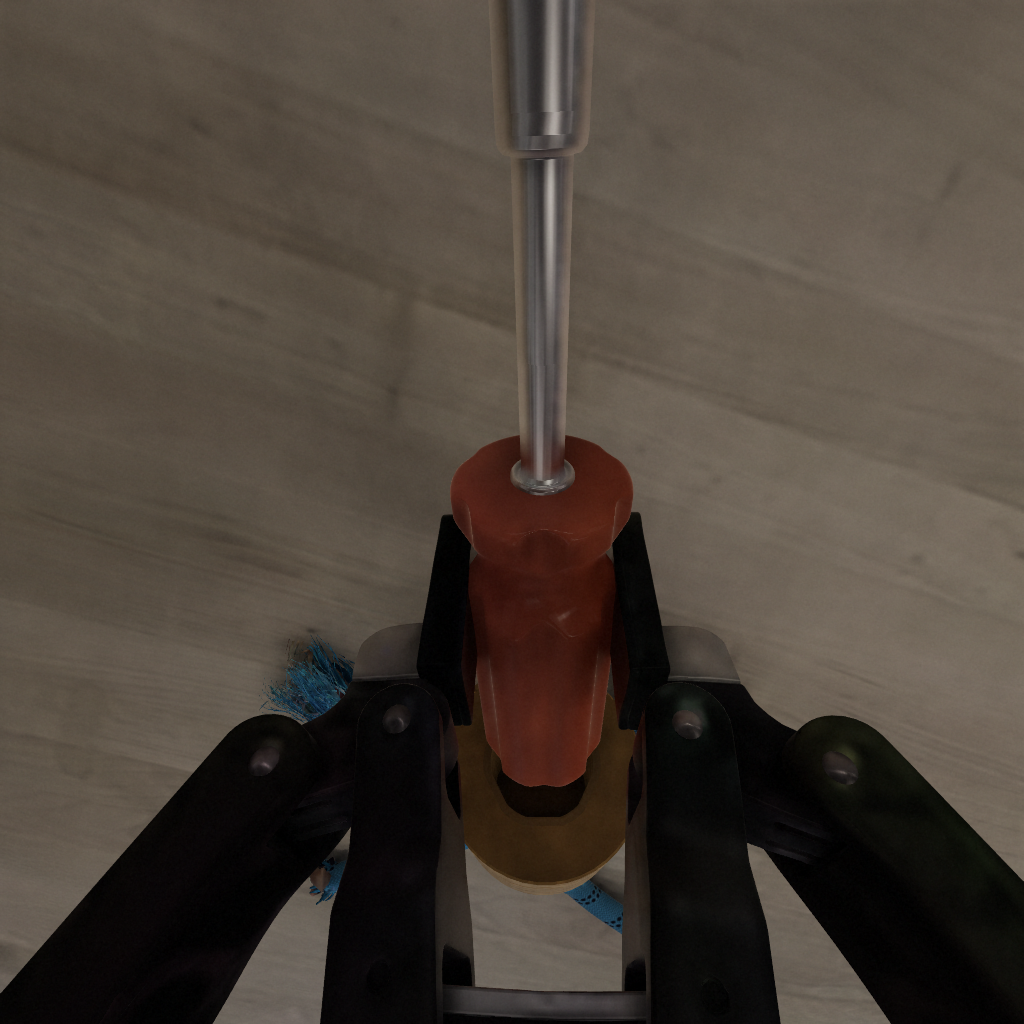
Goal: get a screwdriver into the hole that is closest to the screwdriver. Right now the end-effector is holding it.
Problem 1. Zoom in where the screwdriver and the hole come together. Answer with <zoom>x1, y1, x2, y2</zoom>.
<zoom>260, 410, 870, 1020</zoom>
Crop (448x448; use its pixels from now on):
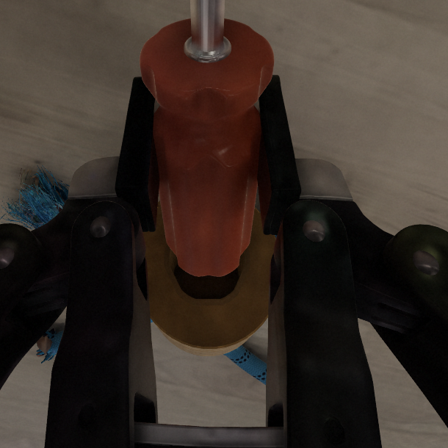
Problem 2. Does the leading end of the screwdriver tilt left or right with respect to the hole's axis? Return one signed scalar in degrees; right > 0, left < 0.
0
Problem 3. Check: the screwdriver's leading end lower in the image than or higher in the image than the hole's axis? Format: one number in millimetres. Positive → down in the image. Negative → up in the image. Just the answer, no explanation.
0
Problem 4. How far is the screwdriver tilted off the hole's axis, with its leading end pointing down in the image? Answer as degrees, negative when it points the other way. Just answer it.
+11
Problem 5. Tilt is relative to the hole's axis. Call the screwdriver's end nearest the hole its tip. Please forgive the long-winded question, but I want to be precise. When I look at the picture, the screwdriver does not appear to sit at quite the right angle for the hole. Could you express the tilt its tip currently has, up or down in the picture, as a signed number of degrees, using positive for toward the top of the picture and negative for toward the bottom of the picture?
-11°
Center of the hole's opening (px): (206, 257)
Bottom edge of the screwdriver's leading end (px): (209, 278)
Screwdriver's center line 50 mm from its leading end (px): (207, 150)
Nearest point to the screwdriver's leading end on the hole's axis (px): (207, 240)
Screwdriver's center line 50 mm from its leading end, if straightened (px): (210, 183)
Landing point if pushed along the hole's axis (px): (207, 257)
